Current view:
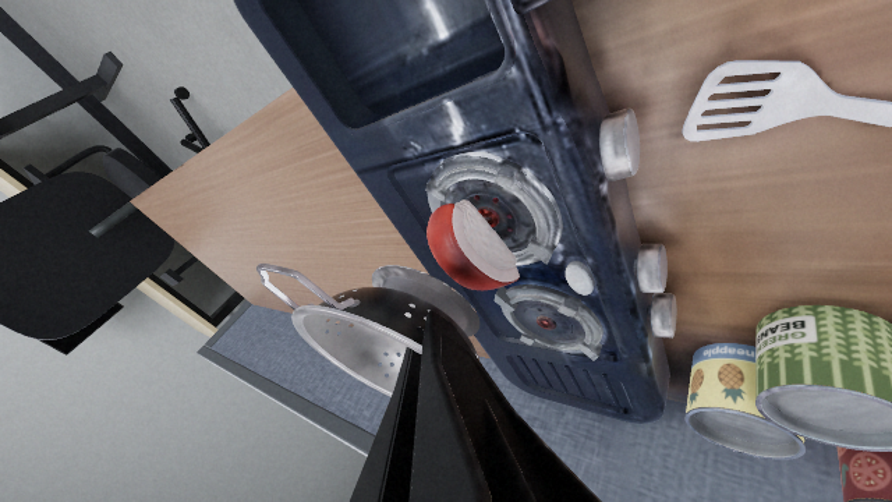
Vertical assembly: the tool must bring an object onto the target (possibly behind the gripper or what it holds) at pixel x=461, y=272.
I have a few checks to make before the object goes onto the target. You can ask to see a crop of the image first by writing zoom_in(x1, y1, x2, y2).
zoom_in(310, 200, 510, 400)
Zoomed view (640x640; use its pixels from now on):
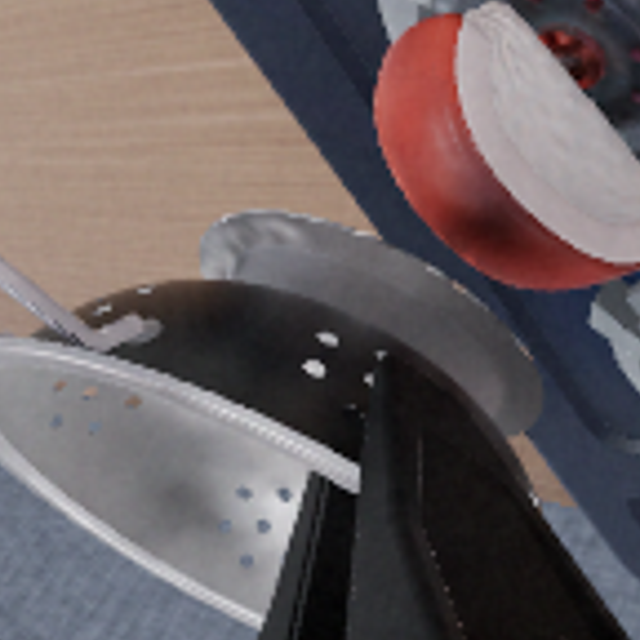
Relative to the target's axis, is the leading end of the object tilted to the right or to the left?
Left
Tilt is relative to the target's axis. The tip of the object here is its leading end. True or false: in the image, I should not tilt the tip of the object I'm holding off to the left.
True
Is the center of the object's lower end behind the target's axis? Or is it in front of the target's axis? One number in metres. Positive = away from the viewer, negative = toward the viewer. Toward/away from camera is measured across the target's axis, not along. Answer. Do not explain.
0.002
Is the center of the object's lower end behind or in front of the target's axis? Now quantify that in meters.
0.002 m behind
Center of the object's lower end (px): (367, 331)
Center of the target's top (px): (485, 233)
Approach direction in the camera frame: [0.46, -0.71, 0.53]
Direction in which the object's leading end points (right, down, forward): [0.39, -0.74, 0.55]
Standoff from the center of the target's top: 0.025 m
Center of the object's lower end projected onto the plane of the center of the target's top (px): (440, 214)
